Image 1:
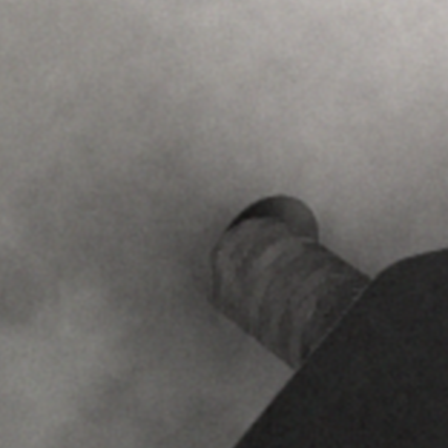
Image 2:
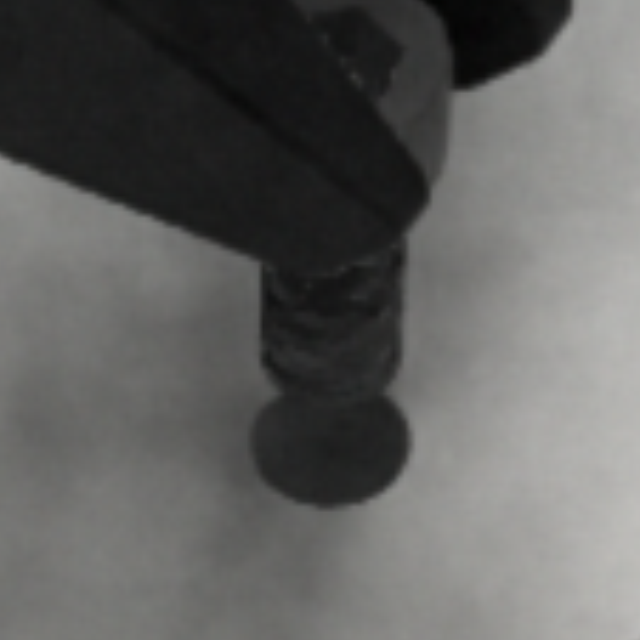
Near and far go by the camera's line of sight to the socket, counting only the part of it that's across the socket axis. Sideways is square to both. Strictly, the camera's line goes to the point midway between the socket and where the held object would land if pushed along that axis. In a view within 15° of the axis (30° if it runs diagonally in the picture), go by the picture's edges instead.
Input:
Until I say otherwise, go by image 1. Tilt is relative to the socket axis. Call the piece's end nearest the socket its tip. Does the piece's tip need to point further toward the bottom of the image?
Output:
No
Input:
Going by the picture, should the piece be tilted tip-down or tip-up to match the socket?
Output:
tip-up
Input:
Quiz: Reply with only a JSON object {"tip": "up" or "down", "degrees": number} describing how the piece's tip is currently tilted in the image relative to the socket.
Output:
{"tip": "down", "degrees": 3}
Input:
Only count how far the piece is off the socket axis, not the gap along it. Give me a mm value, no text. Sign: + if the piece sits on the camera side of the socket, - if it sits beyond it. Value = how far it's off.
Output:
3.3
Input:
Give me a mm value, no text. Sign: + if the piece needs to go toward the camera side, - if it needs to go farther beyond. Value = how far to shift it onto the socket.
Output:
-3.3
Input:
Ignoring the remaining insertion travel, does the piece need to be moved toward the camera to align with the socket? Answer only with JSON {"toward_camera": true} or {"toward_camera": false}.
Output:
{"toward_camera": false}
